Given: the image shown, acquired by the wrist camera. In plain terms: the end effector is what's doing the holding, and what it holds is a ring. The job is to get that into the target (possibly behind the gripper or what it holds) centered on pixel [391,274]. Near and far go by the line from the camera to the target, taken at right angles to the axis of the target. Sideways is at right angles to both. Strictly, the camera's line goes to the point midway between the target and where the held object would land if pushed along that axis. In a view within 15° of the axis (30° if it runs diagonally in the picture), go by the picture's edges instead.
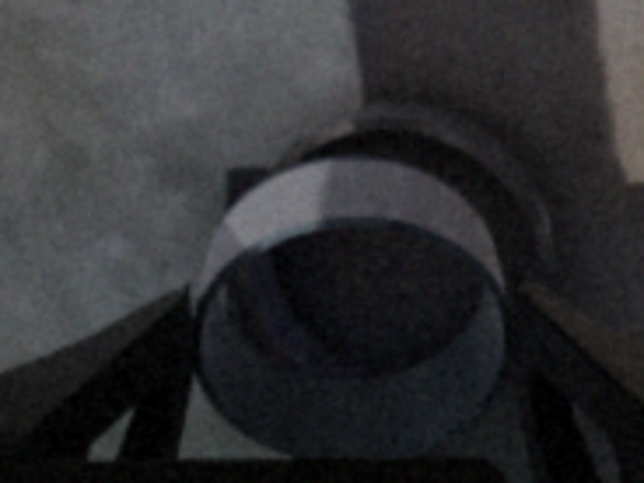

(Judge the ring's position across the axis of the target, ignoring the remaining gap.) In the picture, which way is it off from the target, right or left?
left

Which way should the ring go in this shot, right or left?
It should go right.

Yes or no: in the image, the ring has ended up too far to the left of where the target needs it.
Yes

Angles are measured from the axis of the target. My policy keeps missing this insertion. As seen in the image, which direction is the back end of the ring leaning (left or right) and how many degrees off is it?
Right, 16 degrees

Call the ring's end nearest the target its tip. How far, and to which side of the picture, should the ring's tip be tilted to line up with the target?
16° to the right

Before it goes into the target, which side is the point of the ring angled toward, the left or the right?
It's angled toward the left.

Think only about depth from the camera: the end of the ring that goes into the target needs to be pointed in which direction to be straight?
Away from the camera

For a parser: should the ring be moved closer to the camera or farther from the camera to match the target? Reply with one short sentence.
It should be moved farther from the camera.

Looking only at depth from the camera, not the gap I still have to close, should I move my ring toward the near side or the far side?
Toward the far side.
